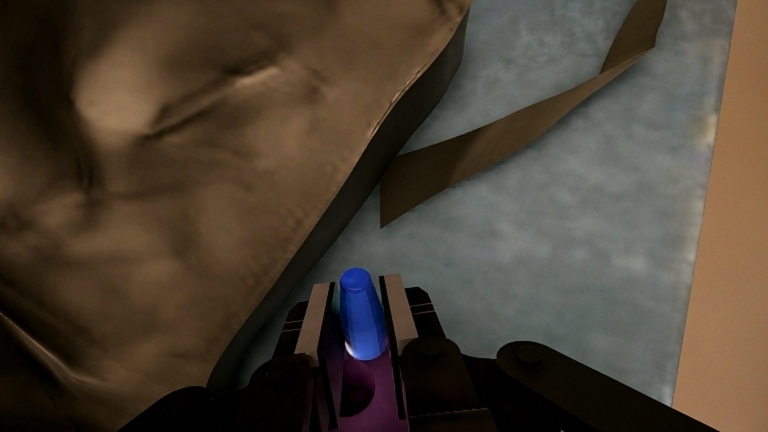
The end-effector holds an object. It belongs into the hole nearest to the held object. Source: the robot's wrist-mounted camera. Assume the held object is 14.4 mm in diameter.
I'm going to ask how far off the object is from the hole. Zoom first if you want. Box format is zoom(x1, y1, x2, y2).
zoom(270, 192, 510, 432)
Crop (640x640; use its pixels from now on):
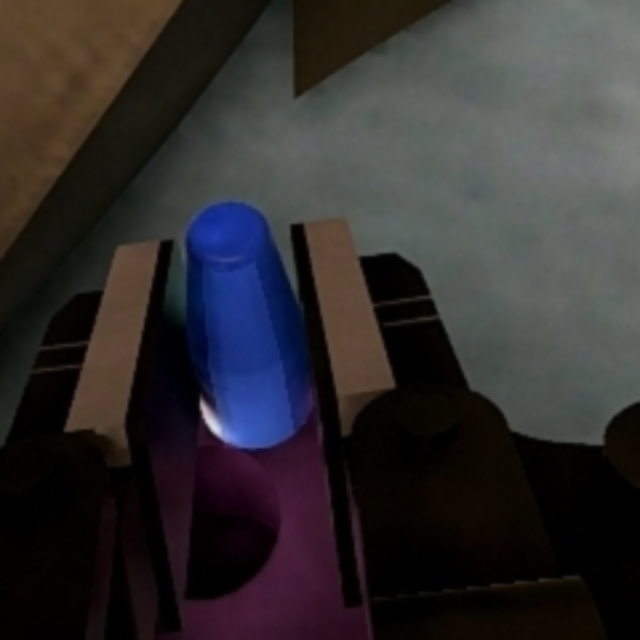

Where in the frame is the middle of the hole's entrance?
(205, 518)

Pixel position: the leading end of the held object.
(257, 396)

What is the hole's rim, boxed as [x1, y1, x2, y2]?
[128, 445, 281, 601]

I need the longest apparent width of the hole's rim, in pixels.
162

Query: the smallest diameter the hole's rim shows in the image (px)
146

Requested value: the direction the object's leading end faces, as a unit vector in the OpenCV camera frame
[0.07, 0.75, 0.66]

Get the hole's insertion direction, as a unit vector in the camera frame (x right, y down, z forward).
[0.07, 0.74, 0.67]

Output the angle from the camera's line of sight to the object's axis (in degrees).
31

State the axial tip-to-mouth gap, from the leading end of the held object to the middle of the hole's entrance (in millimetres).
6.2

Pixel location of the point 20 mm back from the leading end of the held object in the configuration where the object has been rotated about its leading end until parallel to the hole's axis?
(240, 305)

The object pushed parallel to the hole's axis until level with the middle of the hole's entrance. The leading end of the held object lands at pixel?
(262, 420)

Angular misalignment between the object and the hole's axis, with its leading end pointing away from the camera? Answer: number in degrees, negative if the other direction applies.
0

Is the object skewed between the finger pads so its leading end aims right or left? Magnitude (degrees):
0 degrees

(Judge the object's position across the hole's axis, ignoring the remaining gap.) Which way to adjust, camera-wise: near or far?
Near.

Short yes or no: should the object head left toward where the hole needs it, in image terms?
Yes

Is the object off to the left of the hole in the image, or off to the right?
It's off to the right.

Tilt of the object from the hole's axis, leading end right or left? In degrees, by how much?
0 degrees
